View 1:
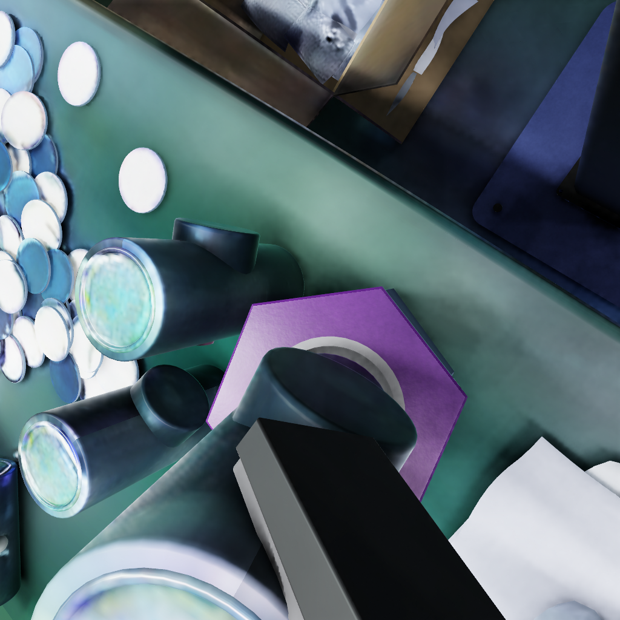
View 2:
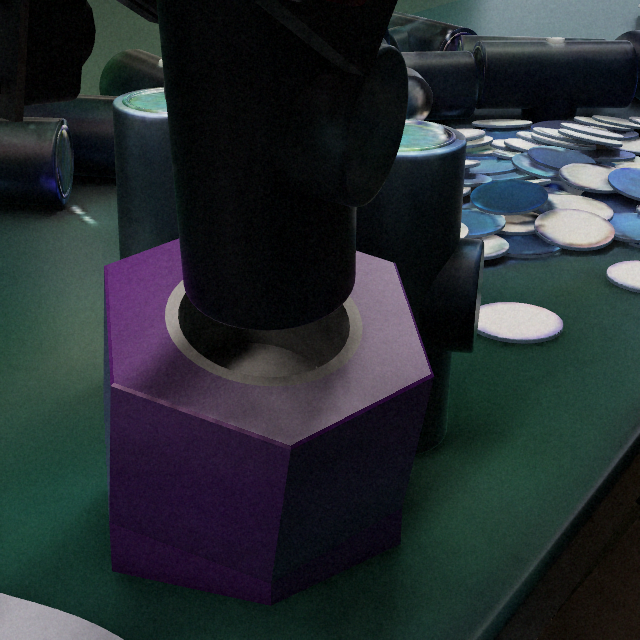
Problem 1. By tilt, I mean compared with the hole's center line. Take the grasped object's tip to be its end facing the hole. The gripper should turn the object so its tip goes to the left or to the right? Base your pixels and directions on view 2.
So the tip goes to the left.

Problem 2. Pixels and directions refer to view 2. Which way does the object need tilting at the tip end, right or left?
Left

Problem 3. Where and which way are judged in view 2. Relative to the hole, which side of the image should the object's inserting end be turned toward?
Left

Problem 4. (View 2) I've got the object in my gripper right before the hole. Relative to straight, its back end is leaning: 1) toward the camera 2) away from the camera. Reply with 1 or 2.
2

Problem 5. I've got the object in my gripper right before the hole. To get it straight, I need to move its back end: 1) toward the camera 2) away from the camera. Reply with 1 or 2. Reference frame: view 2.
1

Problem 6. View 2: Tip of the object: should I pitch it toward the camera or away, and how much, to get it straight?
Away, 2°
